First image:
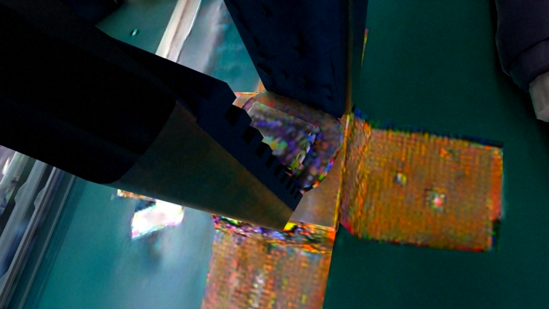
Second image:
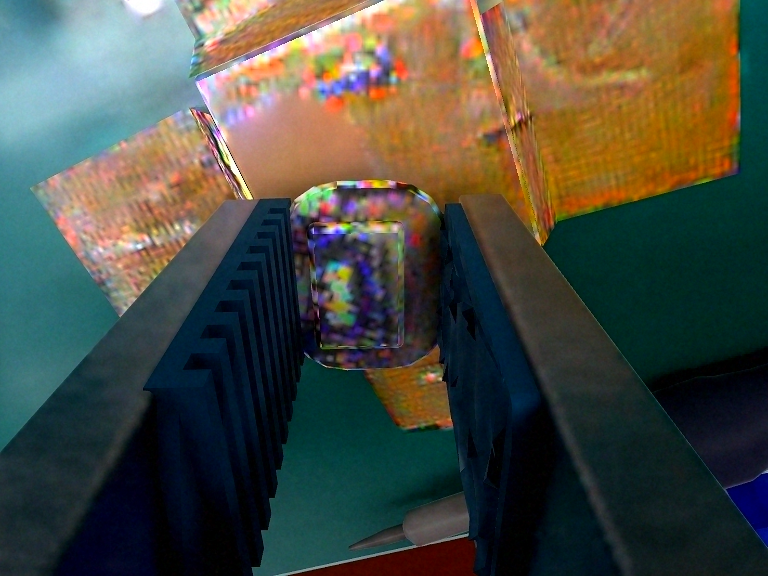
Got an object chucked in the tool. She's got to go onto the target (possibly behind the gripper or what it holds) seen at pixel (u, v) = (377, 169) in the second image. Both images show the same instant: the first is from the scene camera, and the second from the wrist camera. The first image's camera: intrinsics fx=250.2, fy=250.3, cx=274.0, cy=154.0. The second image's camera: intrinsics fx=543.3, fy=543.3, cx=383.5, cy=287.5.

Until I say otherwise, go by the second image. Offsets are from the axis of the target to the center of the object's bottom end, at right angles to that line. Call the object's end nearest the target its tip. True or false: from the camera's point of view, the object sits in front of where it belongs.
False
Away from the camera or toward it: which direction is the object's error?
Away from the camera.
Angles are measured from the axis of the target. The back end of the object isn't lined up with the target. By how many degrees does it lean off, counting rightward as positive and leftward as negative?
+3°
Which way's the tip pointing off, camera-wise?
Away from the camera.
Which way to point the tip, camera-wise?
Toward the camera.
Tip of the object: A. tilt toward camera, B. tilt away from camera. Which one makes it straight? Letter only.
A
